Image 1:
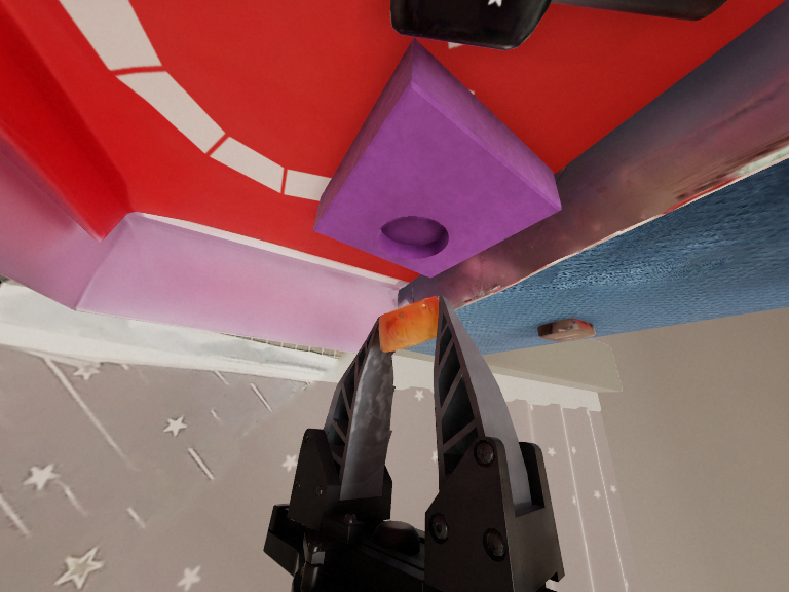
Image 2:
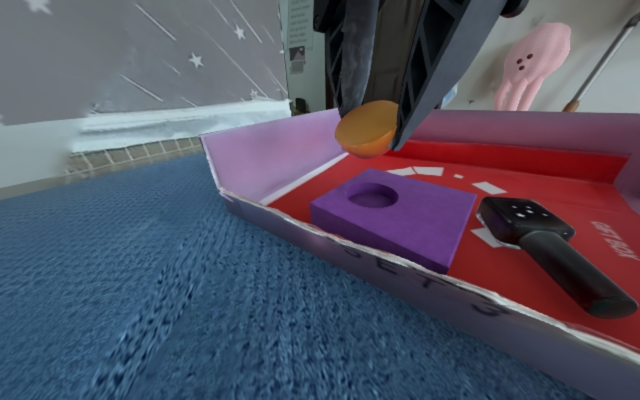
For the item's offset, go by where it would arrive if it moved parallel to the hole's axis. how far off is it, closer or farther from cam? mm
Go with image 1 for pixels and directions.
farther, 3.1 mm
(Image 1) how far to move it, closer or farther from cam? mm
closer, 3.1 mm
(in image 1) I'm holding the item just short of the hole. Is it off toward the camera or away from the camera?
It's off away from the camera.
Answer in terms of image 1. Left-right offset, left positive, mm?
1.4 mm
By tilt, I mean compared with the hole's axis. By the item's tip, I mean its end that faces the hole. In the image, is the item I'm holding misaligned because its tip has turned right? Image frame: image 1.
No
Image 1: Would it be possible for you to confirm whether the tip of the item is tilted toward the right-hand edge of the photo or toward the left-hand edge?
It is tilted toward the left-hand edge.
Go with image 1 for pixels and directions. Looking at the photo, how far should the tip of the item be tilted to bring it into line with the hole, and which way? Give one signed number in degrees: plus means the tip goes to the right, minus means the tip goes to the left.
22°
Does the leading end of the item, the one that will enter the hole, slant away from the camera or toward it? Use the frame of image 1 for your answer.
toward
